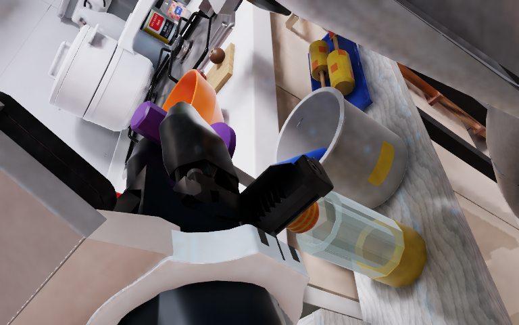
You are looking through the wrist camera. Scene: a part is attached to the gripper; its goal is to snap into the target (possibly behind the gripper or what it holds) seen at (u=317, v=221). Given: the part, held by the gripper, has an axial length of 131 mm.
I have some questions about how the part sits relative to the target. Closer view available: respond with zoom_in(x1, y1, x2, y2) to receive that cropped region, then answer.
zoom_in(190, 120, 390, 320)
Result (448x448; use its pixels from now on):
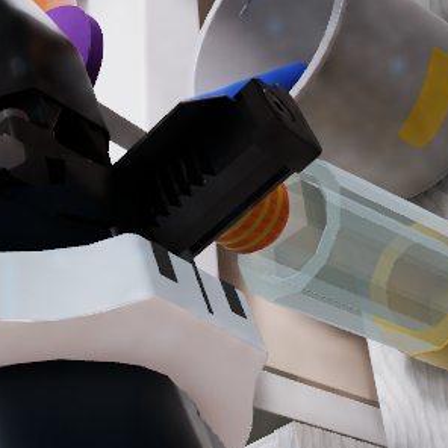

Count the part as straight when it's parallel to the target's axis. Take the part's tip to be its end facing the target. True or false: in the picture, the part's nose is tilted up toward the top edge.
False

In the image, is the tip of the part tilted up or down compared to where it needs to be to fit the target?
down

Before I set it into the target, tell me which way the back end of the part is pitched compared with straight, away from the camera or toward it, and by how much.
Toward the camera by 10°

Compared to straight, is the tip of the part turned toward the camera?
No

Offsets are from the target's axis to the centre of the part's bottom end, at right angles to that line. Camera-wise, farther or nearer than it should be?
Nearer

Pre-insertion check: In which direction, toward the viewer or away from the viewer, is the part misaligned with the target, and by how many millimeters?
Toward the viewer, 4.6 mm

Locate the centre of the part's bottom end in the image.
(260,217)

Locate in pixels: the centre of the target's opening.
(286,226)

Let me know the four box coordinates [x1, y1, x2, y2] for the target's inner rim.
[249, 173, 325, 281]

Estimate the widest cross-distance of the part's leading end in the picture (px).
77 px

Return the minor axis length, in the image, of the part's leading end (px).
55 px

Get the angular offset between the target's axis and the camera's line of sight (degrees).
53°

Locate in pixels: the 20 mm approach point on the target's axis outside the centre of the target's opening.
(236,205)

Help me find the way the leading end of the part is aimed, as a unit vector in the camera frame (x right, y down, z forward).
[0.68, 0.45, 0.58]

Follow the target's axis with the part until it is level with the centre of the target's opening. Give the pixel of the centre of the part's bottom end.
(294,231)
